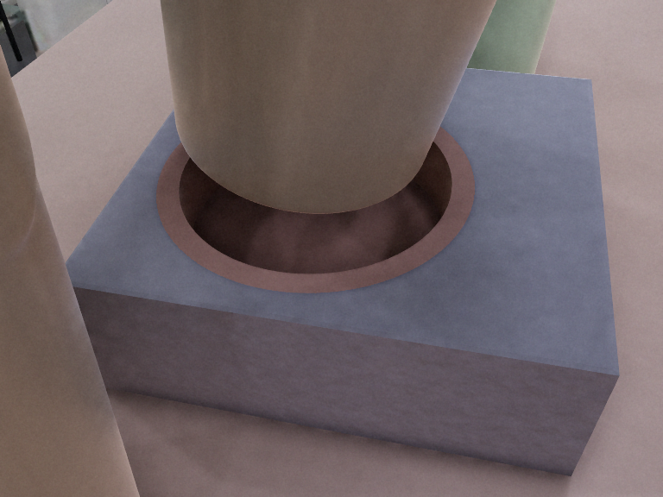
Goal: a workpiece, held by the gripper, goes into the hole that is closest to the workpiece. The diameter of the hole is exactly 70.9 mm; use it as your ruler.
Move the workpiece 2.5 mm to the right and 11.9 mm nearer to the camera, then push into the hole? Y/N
No. Swing the workpiece's rear end 10 degrees to the left and 5 degrees further from the camera, pivoting on its leading end. Then make that move, and push it straight in.
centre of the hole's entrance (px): (315, 175)
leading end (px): (303, 126)
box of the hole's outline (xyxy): [179, 102, 451, 273]
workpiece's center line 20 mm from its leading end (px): (313, 62)
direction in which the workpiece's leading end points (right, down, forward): [-0.15, 0.64, 0.75]
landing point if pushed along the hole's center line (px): (304, 149)
